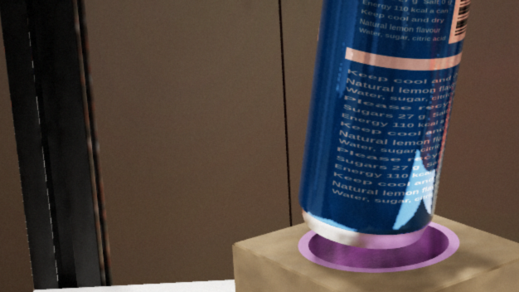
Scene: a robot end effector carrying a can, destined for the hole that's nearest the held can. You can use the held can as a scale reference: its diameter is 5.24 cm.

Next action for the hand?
Tilt the can's tail end 9° left and 4° away from the camera, pivoting on its lower end. Move the can 6 mm right and 3 mm away from the camera. Then push it straight in.
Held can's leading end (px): (362,224)
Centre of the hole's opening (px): (378,242)
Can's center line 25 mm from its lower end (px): (371,163)
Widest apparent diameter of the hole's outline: 140 px
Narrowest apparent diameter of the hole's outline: 49 px
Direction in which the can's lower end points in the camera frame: [-0.12, 0.92, 0.36]
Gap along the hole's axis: 9 mm
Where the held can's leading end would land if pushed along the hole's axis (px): (363,245)
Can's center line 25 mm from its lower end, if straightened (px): (360,161)
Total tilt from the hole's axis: 10°
